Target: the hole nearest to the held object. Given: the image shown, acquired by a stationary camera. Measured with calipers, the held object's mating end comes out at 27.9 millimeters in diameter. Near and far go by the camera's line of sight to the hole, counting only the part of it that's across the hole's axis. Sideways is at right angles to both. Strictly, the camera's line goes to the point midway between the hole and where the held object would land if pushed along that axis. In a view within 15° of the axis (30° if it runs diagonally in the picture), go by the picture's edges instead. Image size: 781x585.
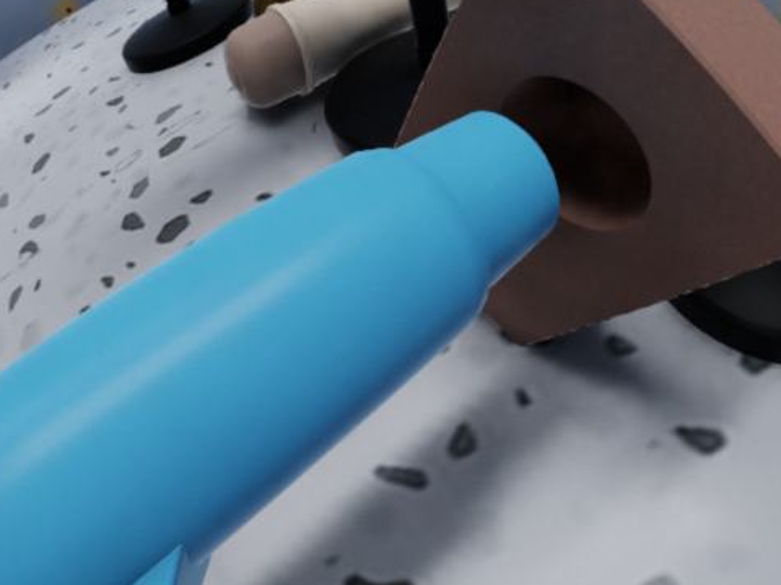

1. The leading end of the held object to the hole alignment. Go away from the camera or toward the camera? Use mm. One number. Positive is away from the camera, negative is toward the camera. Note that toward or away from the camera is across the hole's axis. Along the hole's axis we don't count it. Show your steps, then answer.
Leading end at (509, 173), hole at (570, 158)
Gap along the axis ≈ 10.4 mm
Pushed straight in, it lands at (547, 139)
Its miss has a component of 4.1 px away from the camera
Scale that way ≈ 3.63 px/mm
Offset = 4.1 / 3.63 = 1.1 mm
Answer: -1.1
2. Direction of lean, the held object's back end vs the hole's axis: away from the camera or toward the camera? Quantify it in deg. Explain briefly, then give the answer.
If it were straight, the held object would be seen about 57° from end-on
It's seen about 54° from end-on
Its back end leans 57 - 54 = 3° toward the camera, so its leading end points away from the camera
Answer: 3 deg toward
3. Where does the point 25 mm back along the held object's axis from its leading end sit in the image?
(387, 257)
